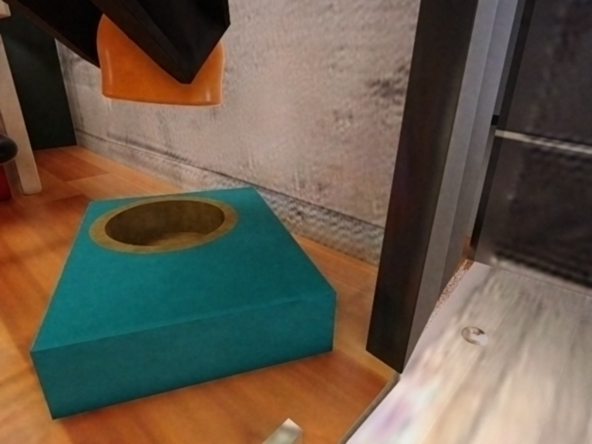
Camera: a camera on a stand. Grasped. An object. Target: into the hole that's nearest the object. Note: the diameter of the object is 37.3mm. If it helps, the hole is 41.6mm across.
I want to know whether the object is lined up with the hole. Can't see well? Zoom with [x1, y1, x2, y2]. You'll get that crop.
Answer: [30, 30, 280, 280]
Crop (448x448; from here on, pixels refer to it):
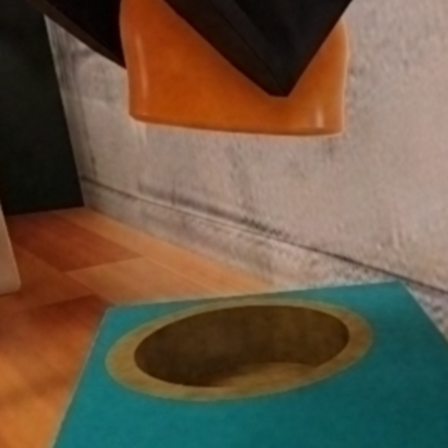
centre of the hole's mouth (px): (246, 340)
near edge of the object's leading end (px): (245, 133)
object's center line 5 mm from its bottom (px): (241, 97)
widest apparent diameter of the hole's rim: 216 px
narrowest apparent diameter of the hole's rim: 79 px
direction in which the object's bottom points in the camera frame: [-0.09, 0.94, 0.34]

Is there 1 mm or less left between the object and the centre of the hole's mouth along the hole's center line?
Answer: no
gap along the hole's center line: 41.7 mm
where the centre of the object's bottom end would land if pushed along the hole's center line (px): (266, 336)

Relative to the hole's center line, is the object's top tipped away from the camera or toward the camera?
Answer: away

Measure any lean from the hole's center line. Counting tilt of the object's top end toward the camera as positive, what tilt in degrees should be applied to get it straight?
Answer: 2.4°

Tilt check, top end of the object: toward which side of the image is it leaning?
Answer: Right

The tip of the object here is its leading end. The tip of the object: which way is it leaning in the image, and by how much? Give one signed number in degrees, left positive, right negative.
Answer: 5.1°

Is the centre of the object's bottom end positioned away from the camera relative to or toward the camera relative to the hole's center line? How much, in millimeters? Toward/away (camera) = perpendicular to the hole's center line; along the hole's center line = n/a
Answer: 0.8 mm away
